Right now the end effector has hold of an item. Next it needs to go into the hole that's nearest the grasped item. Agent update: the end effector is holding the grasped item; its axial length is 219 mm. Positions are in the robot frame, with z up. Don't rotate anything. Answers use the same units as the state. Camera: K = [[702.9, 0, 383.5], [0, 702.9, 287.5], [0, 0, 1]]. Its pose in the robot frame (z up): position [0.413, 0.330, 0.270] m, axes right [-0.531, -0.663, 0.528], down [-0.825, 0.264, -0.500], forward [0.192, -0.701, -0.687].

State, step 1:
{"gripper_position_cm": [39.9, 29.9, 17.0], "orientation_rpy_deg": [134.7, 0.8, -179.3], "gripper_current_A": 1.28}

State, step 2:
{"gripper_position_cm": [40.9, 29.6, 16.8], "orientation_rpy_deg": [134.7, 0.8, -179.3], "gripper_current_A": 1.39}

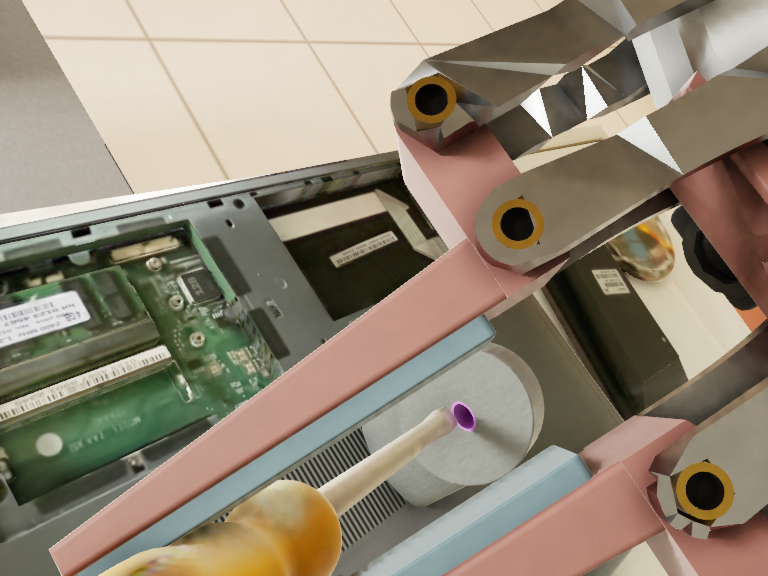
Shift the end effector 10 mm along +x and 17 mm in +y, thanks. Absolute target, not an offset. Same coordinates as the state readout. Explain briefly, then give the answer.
Now at [40.9, 29.6, 16.8]
Move by [1.0, 1.7, 0.0]
x: 40.9 + 1.0 = 41.9
y: 29.6 + 1.7 = 31.3
z: 16.8 + 0.0 = 16.8
Answer: [41.9, 31.3, 16.8]
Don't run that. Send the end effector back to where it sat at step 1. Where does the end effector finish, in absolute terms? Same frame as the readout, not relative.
[39.9, 29.9, 17.0]
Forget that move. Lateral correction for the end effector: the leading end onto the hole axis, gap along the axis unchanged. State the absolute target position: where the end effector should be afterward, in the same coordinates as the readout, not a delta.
[40.6, 29.5, 17.0]
